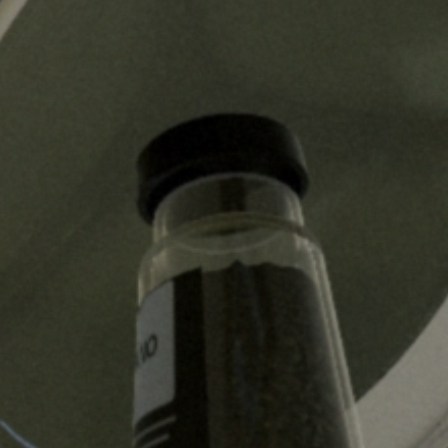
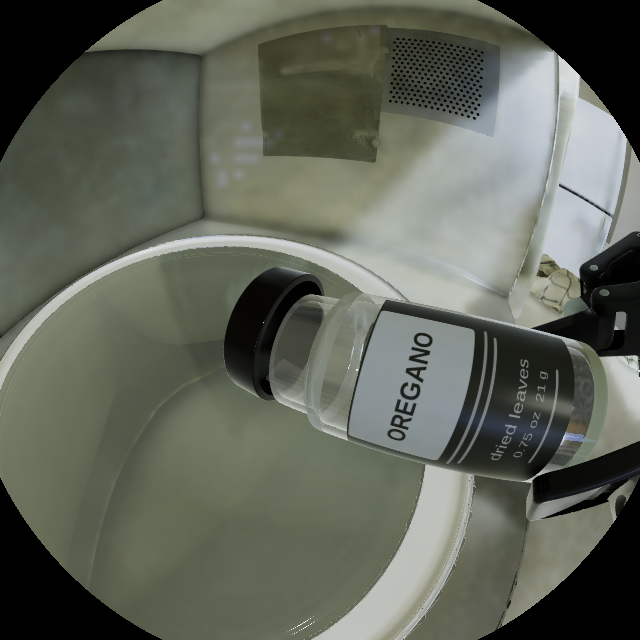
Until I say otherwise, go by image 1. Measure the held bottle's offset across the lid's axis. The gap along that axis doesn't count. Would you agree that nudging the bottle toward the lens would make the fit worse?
No

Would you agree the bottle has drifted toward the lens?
No

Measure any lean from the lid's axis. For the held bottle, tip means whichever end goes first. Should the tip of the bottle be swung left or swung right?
It should be swung left.

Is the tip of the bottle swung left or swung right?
It's swung right.

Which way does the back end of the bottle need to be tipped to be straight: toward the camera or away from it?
The back end needs to be tipped away from the camera.

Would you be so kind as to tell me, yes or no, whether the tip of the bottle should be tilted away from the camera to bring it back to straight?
No

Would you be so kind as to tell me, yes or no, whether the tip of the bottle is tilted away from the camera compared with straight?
Yes
